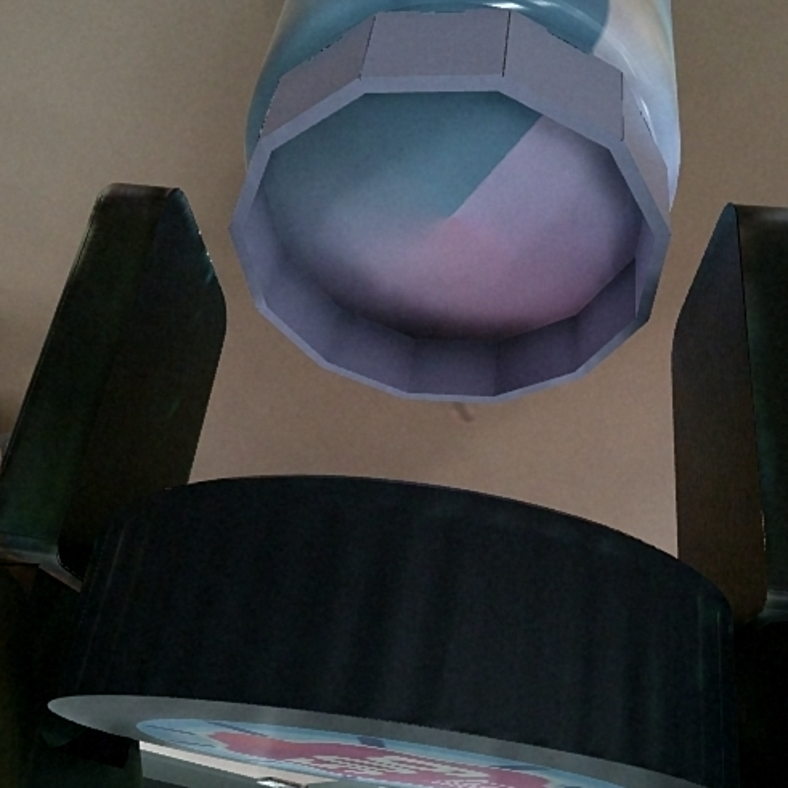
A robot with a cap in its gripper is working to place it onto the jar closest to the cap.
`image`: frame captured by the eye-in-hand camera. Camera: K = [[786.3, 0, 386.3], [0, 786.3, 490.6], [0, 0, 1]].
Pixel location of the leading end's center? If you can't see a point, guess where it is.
(406, 604)
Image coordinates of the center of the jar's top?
(443, 275)
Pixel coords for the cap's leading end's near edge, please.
(425, 478)
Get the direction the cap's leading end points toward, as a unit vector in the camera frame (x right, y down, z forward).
[0.14, -0.90, 0.40]
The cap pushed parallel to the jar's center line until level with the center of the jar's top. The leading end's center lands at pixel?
(447, 294)
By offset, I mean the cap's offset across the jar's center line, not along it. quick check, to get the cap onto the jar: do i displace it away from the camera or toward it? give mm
toward the camera, 2.8 mm
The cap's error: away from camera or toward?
Away from the camera.
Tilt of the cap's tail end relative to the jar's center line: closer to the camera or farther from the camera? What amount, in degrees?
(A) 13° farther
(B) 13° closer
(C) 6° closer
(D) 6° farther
D
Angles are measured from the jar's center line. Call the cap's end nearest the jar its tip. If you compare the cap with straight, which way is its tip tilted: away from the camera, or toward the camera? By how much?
Toward the camera, 6 degrees
